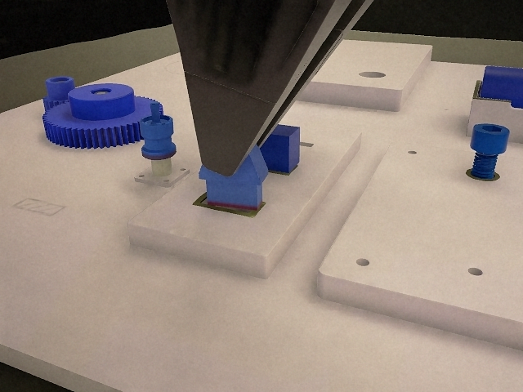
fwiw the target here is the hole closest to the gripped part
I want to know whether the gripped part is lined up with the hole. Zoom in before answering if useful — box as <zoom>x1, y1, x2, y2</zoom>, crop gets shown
<zoom>160, 110, 300, 250</zoom>
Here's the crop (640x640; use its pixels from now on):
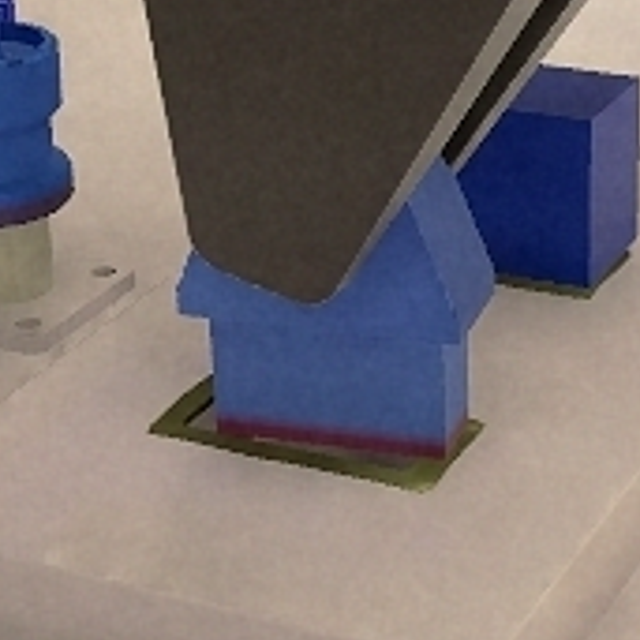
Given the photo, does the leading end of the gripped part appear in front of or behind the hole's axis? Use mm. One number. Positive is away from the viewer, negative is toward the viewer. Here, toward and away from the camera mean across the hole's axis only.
-1
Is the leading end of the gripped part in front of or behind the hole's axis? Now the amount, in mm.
1 mm in front
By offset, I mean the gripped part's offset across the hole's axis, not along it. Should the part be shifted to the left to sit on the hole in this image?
Yes
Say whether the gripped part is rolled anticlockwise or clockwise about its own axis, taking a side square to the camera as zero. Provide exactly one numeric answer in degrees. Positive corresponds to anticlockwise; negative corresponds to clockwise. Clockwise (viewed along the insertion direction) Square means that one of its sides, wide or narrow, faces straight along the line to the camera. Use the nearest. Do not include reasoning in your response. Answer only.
-20.0
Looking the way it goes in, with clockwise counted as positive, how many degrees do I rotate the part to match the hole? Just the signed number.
+7.7
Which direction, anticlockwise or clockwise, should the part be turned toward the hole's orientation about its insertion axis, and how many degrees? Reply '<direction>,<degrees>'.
clockwise,7.7
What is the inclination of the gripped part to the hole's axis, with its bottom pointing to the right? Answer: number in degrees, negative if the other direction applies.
0.5
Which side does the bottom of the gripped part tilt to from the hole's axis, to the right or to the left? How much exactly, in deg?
0.5° right
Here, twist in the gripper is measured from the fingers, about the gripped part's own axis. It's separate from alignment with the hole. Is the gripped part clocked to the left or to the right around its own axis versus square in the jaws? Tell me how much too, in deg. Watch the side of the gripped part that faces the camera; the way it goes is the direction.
6.7° right
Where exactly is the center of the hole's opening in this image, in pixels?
x=313, y=426
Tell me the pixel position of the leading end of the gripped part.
x=343, y=427
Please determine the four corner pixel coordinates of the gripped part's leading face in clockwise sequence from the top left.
x=246, y=396, x=469, y=421, x=445, y=459, x=216, y=432
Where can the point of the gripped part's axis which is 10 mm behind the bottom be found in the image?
x=337, y=306
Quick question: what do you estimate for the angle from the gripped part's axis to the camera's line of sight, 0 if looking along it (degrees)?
63.0
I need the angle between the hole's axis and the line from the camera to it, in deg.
62.3
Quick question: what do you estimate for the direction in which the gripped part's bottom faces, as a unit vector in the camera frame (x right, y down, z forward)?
[0.02, 0.90, 0.44]
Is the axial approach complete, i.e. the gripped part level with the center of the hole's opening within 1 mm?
yes
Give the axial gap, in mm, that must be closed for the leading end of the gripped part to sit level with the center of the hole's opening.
0 mm
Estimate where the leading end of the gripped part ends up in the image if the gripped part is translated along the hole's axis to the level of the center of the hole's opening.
x=343, y=432
